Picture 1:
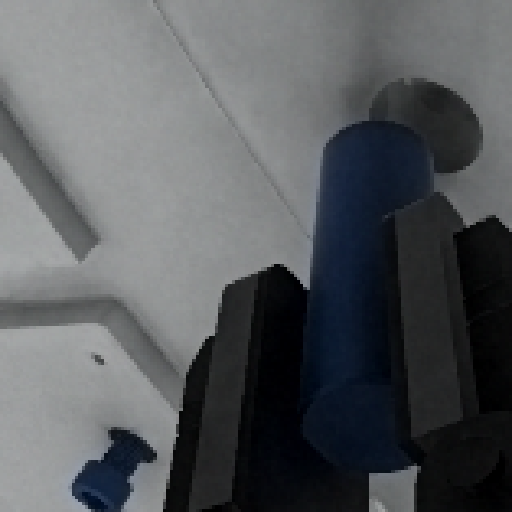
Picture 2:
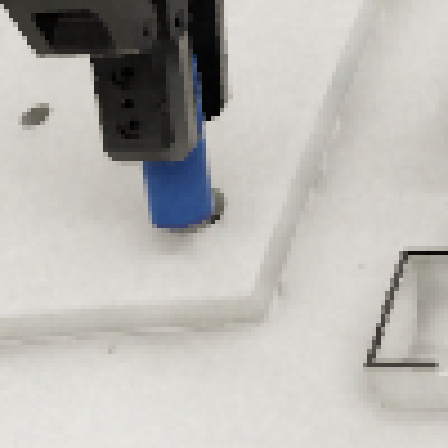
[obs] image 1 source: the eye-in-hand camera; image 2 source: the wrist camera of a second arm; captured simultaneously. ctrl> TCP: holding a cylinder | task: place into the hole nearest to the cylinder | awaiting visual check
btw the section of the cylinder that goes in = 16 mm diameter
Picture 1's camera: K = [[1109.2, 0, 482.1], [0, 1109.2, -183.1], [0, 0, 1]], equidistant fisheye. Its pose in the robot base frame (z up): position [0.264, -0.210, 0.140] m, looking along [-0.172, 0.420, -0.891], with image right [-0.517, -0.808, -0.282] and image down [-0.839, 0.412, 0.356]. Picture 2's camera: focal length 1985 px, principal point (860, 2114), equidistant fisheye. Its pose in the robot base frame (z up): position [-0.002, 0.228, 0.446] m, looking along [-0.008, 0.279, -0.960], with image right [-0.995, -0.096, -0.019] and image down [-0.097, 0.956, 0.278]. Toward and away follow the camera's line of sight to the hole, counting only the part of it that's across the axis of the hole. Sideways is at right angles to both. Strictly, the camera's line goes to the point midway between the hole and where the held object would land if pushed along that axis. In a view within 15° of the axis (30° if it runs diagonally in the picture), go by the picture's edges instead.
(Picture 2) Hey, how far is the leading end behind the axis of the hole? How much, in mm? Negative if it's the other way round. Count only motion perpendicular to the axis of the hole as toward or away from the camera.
-5.4

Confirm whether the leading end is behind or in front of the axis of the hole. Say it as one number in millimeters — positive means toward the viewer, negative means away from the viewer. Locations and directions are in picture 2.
+5.4

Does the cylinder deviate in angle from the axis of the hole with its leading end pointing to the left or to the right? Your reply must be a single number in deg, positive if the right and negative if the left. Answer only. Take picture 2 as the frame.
-16.2

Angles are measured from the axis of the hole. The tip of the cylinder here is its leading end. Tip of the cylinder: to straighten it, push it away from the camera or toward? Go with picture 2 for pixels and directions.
Away

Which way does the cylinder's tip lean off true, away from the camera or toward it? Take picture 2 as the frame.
Toward
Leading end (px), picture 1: (377, 164)
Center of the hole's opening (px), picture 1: (424, 128)
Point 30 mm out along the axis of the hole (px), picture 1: (345, 268)
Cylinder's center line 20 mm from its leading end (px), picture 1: (376, 254)
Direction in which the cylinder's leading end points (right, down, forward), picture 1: [-0.07, -0.30, 0.95]
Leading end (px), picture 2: (182, 216)
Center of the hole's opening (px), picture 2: (193, 210)
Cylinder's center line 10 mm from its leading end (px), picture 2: (178, 186)
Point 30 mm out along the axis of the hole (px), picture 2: (156, 147)
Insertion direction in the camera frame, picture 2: [0.02, -0.28, 0.96]
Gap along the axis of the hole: 5.9 mm
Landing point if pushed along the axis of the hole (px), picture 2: (189, 228)
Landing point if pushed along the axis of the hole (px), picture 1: (391, 140)

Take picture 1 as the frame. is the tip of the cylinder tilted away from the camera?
yes

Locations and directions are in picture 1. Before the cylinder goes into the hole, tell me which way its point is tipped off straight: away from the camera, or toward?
Away
